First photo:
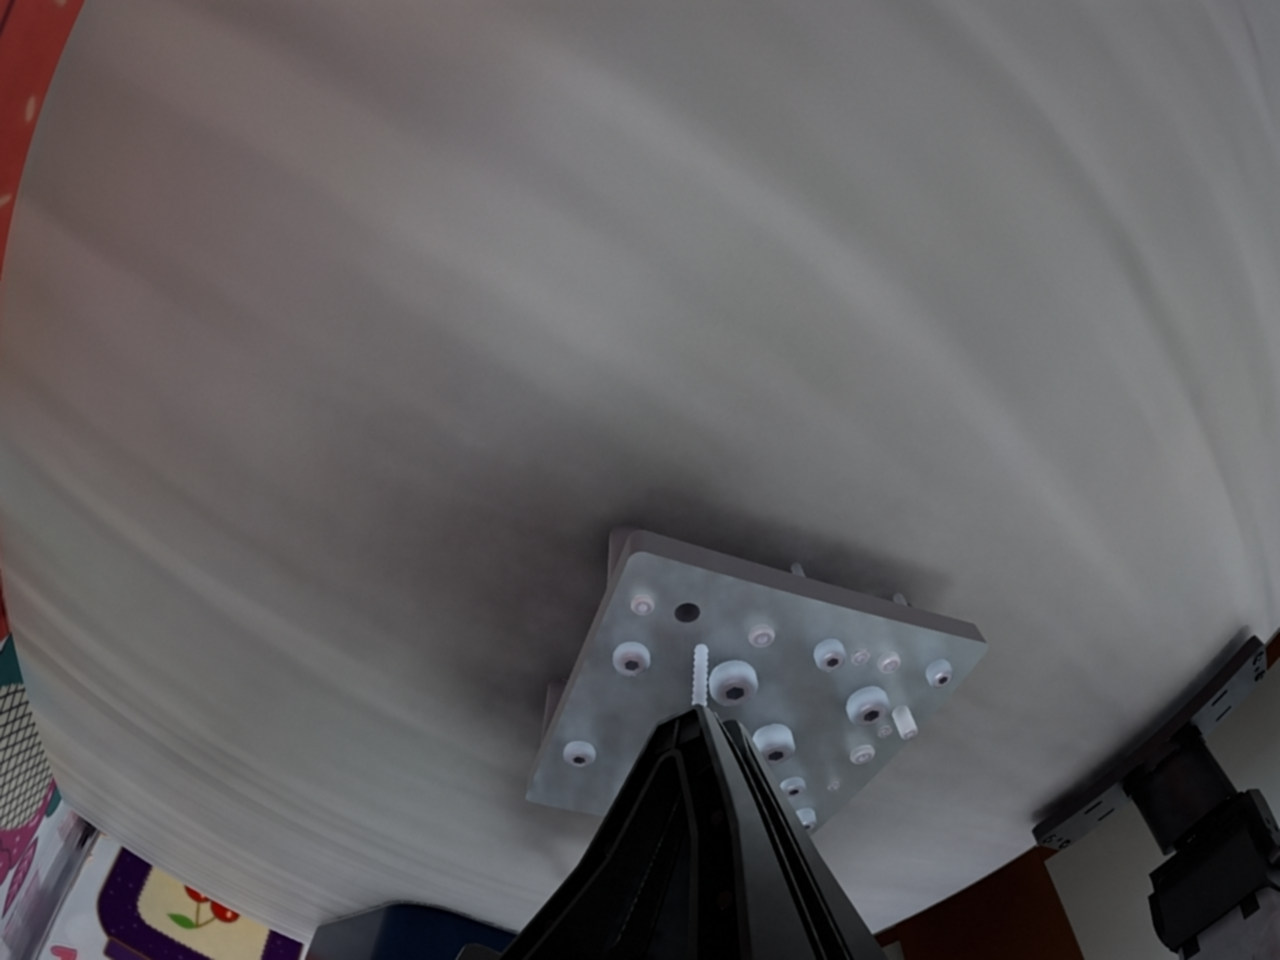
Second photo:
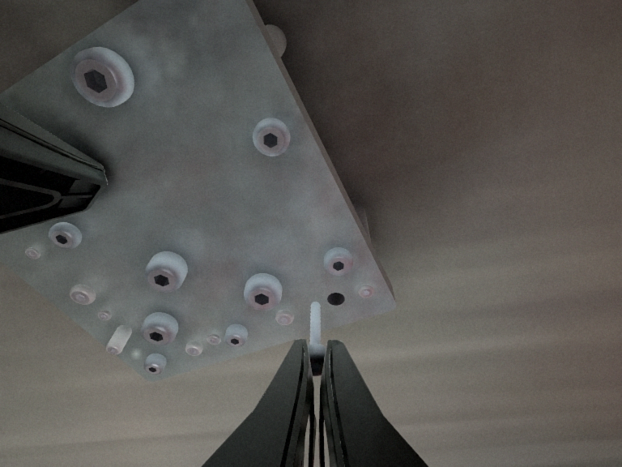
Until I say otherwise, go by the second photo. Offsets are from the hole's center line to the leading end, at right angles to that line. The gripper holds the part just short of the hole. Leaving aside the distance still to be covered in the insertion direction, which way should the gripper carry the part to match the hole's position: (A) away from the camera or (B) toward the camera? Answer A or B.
A
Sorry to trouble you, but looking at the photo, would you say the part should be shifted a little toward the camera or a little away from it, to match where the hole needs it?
away
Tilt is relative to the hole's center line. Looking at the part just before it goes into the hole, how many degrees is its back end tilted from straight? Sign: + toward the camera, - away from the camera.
+9°
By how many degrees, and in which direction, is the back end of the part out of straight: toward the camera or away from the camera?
9°, toward the camera
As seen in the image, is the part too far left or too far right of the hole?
Too far left
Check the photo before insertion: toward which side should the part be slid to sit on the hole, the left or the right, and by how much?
The right, 7.0 mm
